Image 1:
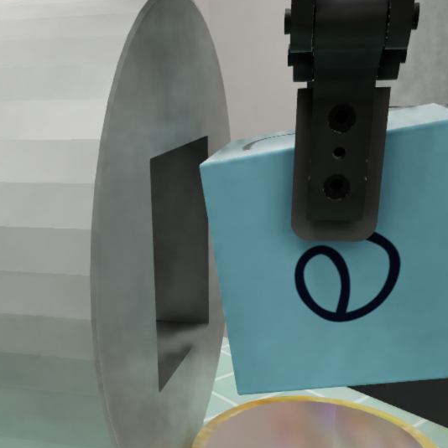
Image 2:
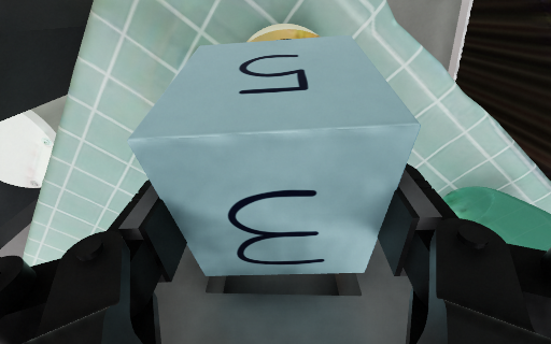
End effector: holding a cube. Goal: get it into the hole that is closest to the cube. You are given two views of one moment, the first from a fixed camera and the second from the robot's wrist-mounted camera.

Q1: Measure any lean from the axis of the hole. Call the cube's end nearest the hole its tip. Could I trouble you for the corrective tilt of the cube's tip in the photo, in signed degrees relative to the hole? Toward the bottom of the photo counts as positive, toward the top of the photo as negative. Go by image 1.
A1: -10°
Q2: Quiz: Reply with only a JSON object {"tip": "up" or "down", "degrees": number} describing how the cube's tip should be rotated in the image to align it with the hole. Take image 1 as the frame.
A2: {"tip": "up", "degrees": 10}
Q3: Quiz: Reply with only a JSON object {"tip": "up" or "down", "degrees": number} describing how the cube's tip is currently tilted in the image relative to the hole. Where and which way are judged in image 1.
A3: {"tip": "down", "degrees": 10}
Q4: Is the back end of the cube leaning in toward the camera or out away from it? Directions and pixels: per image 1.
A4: away
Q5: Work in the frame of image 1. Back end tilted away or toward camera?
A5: away
